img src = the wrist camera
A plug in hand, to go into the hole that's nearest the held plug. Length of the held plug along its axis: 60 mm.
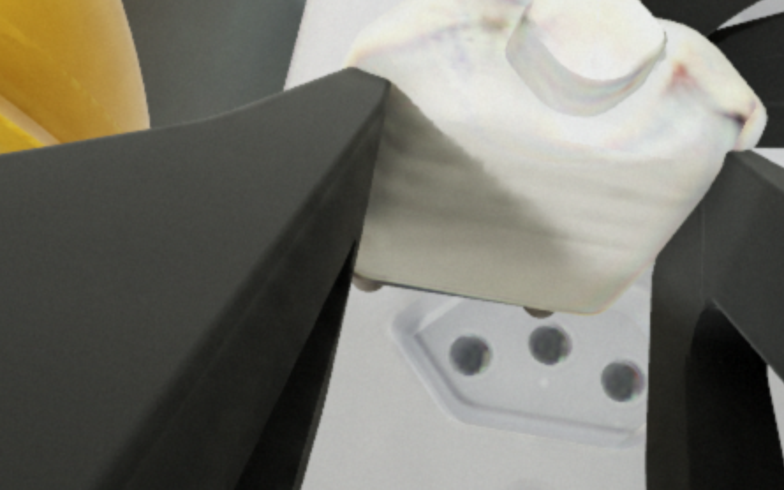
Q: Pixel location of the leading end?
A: [453, 290]
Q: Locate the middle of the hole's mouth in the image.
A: [552, 352]
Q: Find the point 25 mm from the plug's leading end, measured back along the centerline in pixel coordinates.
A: [495, 212]
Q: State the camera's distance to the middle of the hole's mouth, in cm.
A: 13.3 cm
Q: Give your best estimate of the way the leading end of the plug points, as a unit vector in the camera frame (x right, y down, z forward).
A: [-0.20, 0.40, 0.90]
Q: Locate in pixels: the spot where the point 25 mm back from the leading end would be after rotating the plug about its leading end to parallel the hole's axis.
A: [460, 222]
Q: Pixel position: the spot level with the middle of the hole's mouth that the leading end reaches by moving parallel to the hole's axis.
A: [452, 299]
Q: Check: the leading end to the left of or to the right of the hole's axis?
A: left
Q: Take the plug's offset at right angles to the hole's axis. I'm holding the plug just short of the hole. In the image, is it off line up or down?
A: up
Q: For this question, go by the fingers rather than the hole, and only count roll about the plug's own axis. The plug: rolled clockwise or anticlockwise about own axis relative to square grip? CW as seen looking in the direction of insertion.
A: anticlockwise
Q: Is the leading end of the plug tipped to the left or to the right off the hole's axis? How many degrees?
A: left, 7.6 degrees
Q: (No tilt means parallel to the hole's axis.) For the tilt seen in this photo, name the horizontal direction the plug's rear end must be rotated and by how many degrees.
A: Left, 7.6°
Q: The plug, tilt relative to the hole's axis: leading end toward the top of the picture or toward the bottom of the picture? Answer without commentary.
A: down
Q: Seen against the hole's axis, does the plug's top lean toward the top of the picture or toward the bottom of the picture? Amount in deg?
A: up, 2.7 degrees
